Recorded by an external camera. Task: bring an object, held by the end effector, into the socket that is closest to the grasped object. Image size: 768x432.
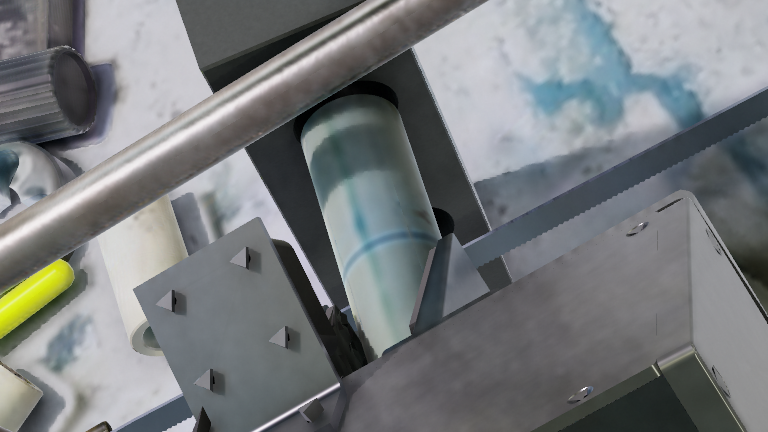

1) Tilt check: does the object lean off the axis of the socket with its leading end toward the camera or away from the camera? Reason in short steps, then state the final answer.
Leading end at (350, 129)
50 mm back along its center line: (401, 288)
If it were straight, that would be at (415, 300)
The difference has a component of 14.7 px toward the camera
At about 2.32 px/mm, that's 14.7 / 2.32 = 6.3 mm
Its tail end leans asin(6.3 / 50) = 7° that way, so its leading end points away from the camera
Final answer: away

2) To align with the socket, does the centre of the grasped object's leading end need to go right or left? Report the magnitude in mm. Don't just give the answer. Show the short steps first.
Leading end at (350, 129), socket at (346, 116)
Gap along the axis ≈ 3.9 mm
Pushed straight in, it lands at (345, 117)
Its miss has a component of 0.4 px left
Scale that way ≈ 4.25 px/mm
Offset = 0.4 / 4.25 = 0.1 mm
Final answer: right, 0.1 mm

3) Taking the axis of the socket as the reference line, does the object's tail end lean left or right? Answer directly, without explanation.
left

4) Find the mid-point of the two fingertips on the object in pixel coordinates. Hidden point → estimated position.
(409, 317)

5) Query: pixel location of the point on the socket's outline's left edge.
(294, 136)

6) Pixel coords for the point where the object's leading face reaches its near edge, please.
(338, 96)

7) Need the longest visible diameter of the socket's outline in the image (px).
110 px

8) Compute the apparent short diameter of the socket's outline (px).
63 px

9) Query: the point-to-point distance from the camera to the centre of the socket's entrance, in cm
63.1 cm

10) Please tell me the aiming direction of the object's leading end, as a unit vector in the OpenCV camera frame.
[-0.23, -0.73, 0.65]
